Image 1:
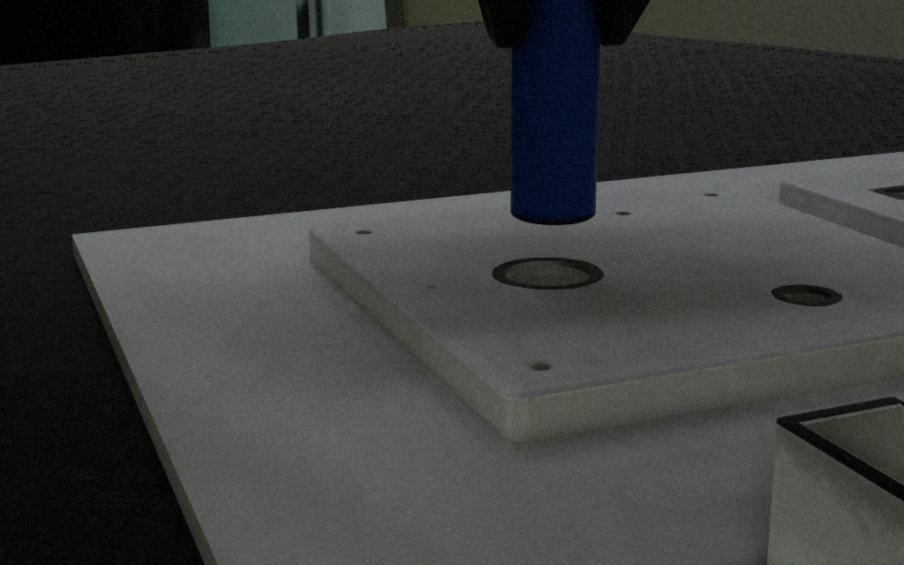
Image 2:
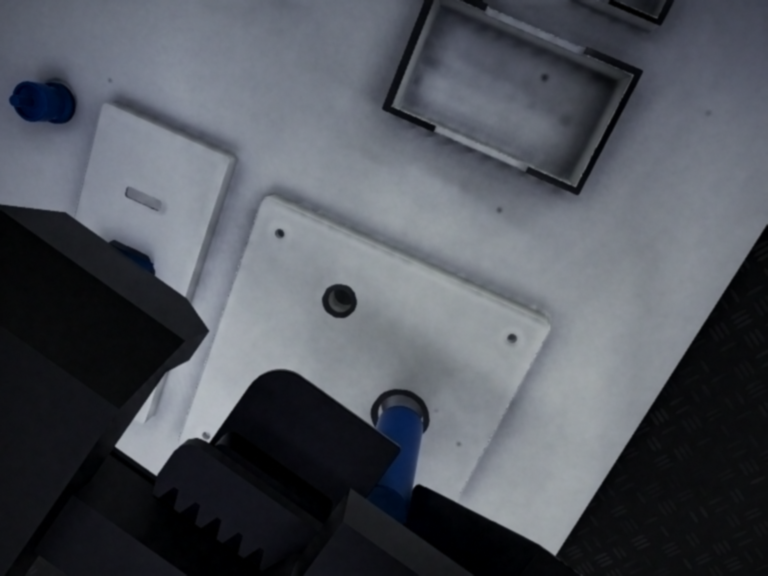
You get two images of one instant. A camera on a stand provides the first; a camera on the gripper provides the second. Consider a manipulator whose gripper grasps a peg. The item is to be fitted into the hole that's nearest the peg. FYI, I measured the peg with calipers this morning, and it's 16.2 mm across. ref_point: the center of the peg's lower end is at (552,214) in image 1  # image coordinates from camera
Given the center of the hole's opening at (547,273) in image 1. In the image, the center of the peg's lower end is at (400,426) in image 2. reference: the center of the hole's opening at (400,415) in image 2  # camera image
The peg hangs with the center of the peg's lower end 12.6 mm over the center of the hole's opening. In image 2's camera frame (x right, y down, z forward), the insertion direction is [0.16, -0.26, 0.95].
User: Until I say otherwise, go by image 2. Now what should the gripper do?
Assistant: Shift the peg 1 mm left and 3 mm farther from the camera. Then slide it straight in.
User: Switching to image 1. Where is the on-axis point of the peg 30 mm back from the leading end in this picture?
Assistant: (555,56)
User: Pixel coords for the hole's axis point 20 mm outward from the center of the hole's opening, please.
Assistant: (549,173)
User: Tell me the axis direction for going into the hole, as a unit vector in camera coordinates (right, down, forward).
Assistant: [0.01, 0.96, 0.29]
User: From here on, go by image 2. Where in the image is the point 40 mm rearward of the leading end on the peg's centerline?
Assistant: (383,492)
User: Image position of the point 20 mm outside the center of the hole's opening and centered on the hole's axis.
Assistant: (392,443)
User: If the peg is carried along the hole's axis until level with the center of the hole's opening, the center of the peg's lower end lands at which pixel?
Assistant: (404,409)
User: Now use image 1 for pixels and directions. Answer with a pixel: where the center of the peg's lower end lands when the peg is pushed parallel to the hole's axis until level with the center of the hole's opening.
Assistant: (551,277)
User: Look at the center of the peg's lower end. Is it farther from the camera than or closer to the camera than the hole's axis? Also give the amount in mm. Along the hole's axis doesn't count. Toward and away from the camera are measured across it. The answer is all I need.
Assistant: closer, 3 mm
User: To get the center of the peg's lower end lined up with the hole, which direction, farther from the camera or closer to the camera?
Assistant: farther
